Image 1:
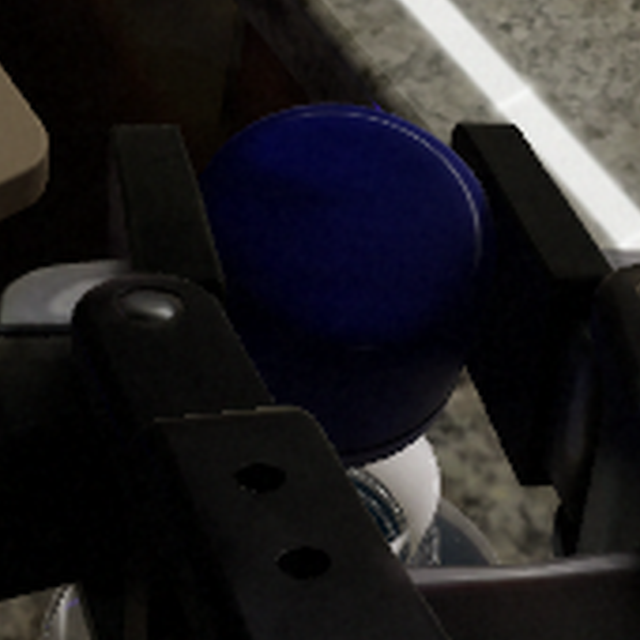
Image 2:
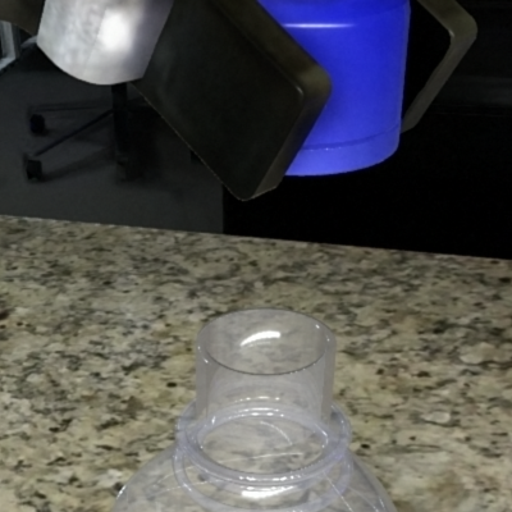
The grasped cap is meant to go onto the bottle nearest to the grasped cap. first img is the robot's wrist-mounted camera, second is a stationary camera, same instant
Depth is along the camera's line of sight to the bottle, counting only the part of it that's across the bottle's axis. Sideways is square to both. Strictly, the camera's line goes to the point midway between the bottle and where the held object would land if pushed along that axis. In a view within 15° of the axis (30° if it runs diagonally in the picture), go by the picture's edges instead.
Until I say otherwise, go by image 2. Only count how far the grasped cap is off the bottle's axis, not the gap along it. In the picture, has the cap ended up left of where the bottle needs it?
No
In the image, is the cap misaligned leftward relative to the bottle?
No
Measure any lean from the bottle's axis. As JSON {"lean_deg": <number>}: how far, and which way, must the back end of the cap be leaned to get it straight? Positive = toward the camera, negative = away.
{"lean_deg": 2}
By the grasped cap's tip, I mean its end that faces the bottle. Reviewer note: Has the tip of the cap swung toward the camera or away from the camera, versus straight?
The tip has swung 2° toward the camera.
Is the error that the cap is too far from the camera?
Yes
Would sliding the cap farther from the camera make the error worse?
Yes
